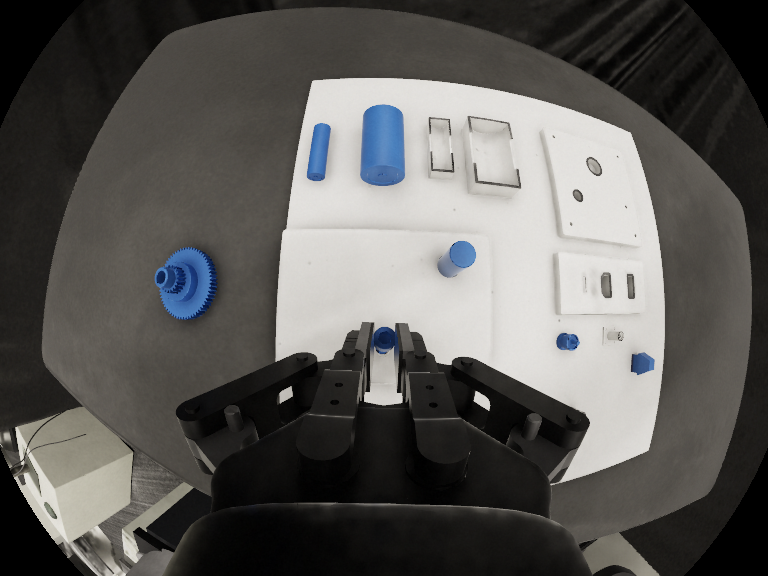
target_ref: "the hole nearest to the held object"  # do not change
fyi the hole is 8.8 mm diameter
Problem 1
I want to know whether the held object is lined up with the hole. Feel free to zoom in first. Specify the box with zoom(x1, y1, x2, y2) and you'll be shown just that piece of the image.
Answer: zoom(320, 300, 420, 400)
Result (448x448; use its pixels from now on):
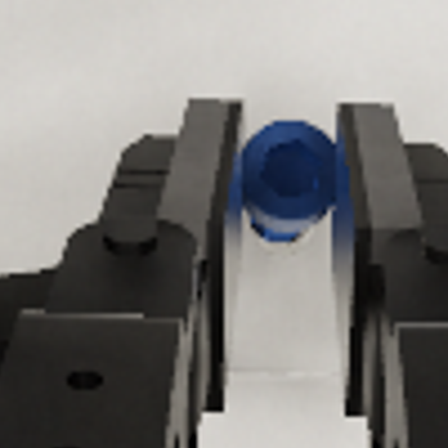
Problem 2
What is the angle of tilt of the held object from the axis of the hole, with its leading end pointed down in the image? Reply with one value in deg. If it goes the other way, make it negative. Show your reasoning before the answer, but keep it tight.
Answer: Leading end at (277, 216)
20 mm back along its center line: (286, 186)
If it were straight, that would be at (277, 232)
The difference has a component of 44.9 px up in the image
At about 7.83 px/mm, that's 44.9 / 7.83 = 5.7 mm
Its back end leans asin(5.7 / 20) = 17° that way, so its leading end points down in the image
Final answer: 17
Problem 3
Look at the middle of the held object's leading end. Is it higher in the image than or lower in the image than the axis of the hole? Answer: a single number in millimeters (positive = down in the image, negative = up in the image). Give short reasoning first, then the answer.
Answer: Leading end at (277, 216), hole at (283, 226)
Gap along the axis ≈ 9.5 mm
Pushed straight in, it lands at (277, 209)
Its miss has a component of 17.0 px up in the image
Scale that way ≈ 6.63 px/mm
Offset = 17.0 / 6.63 = 2.6 mm
Final answer: -2.6
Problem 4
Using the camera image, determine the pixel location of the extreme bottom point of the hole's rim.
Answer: (283, 255)
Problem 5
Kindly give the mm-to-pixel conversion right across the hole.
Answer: 6.7
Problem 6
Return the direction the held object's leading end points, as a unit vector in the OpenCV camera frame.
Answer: [-0.06, 0.39, 0.92]
